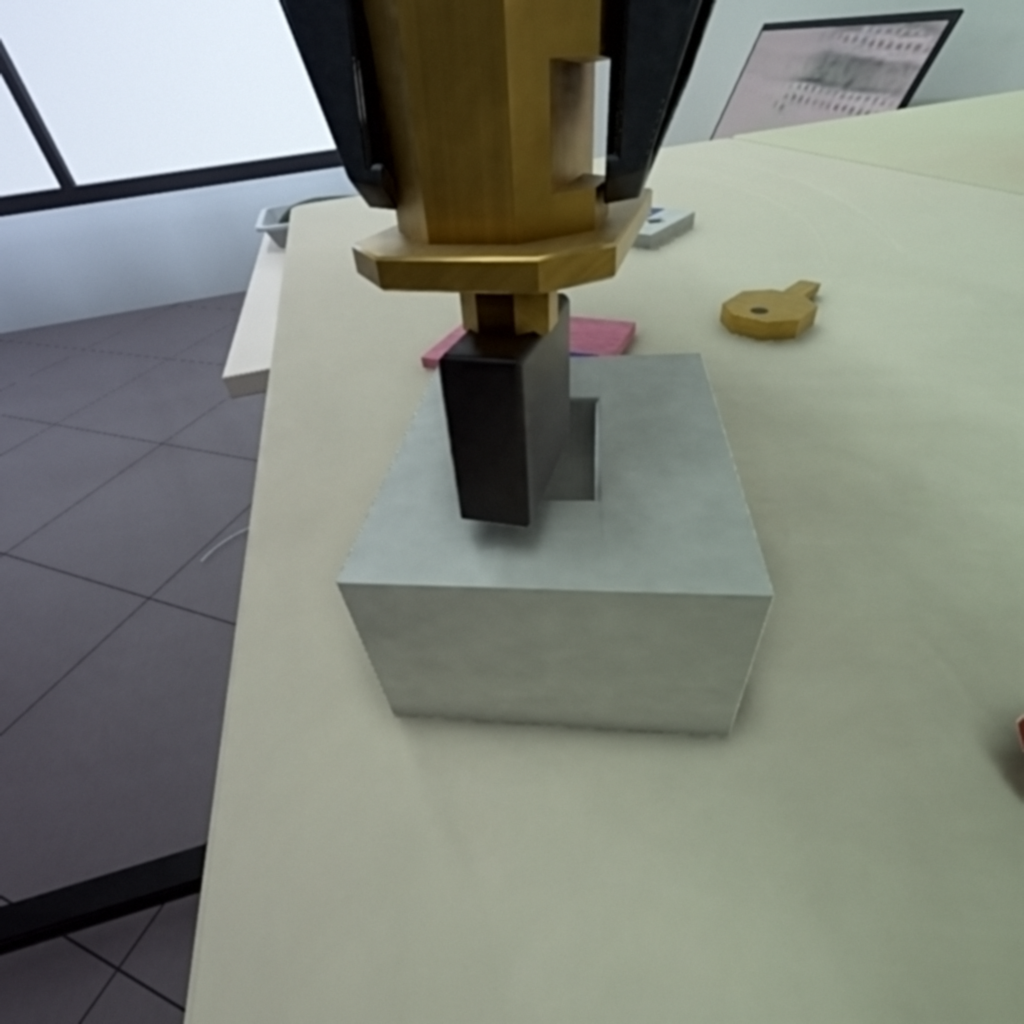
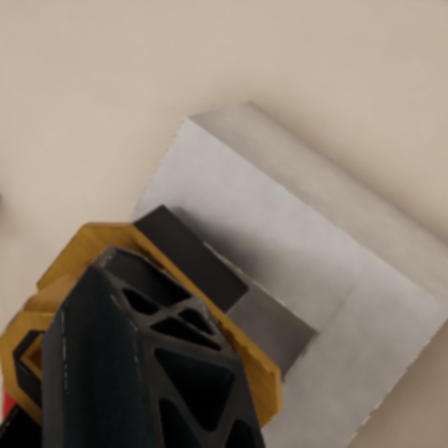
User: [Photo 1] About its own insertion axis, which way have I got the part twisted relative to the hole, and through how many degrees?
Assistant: Clockwise, through 10 degrees.
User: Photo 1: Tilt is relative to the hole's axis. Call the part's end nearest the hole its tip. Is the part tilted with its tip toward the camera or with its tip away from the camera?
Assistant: It's tilted 4° with its tip toward the camera.
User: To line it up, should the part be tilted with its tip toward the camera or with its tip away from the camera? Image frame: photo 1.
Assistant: Tilt it 4° with its tip away from the camera.
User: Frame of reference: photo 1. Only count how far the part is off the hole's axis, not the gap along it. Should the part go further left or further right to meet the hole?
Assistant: right
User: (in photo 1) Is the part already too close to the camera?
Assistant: Yes
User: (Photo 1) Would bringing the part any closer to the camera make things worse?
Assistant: Yes
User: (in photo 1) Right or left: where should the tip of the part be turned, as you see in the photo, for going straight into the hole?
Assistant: right
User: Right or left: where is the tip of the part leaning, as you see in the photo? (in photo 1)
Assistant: left
